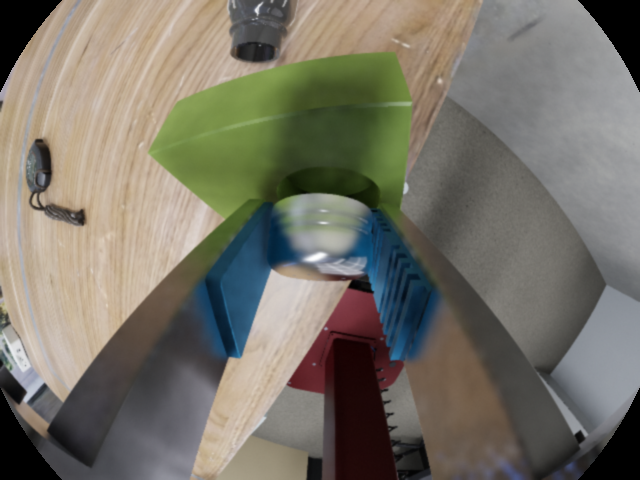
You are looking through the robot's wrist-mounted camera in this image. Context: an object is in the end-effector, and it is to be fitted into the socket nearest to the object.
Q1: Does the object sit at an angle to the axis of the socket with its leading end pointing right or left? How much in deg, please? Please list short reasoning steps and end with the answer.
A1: Leading end at (322, 216)
20 mm back along its center line: (318, 275)
If it were straight, that would be at (317, 274)
The difference has a component of 1.0 px right
At about 3.23 px/mm, that's 1.0 / 3.23 = 0.3 mm
Its back end leans asin(0.3 / 20) = 1° that way, so its leading end points left
=> Left, 1 degree
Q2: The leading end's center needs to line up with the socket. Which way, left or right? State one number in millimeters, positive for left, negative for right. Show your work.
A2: Leading end at (322, 216), socket at (328, 198)
Gap along the axis ≈ 8.9 mm
Pushed straight in, it lands at (323, 193)
Its miss has a component of 5.5 px left
Scale that way ≈ 2.8 px/mm
Offset = 5.5 / 2.8 = 2.0 mm
=> -2.0
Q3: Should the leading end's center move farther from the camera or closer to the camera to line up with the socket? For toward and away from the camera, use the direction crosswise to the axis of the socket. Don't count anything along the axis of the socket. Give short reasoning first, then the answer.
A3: Leading end at (322, 216), socket at (328, 198)
Gap along the axis ≈ 8.9 mm
Pushed straight in, it lands at (323, 193)
Its miss has a component of 4.9 px closer to the camera
Scale that way ≈ 1.44 px/mm
Offset = 4.9 / 1.44 = 3.4 mm
=> Farther
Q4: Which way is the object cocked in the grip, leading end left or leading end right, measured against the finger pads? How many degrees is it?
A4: Right, 1 degree
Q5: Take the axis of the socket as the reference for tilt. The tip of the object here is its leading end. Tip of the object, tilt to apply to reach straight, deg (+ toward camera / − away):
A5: -5°
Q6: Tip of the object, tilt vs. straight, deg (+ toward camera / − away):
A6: 5°
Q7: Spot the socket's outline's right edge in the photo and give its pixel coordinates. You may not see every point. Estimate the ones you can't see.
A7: (380, 203)
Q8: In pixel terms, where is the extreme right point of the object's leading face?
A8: (371, 219)
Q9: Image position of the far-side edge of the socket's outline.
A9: (327, 221)
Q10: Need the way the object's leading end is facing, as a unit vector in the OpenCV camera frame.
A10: [0.05, -0.96, 0.27]
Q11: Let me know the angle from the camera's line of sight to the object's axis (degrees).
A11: 69 degrees
